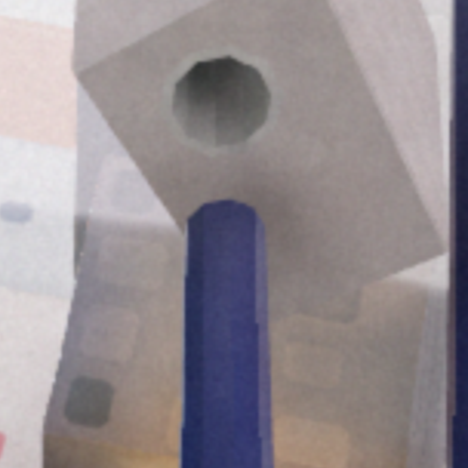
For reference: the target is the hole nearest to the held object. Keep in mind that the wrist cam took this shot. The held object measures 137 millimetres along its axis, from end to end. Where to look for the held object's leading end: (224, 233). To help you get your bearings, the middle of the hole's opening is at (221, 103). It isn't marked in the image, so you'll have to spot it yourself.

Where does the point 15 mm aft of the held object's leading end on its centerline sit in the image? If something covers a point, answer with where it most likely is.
(225, 355)

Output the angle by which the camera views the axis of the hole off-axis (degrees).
39

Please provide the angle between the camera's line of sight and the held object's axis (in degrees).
42

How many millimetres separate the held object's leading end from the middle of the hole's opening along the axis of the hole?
10 mm

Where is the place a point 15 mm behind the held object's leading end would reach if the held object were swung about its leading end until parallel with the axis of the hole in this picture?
(223, 357)

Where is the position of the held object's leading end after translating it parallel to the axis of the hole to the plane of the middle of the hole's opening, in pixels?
(225, 159)

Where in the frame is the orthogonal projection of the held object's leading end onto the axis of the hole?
(220, 179)

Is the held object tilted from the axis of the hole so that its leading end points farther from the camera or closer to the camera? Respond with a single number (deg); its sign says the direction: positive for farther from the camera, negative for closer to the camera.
1

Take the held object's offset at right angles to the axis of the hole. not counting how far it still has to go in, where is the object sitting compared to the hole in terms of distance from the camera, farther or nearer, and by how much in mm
farther, 6 mm

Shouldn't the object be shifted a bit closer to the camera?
Yes

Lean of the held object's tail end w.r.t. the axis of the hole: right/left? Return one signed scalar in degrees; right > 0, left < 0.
1
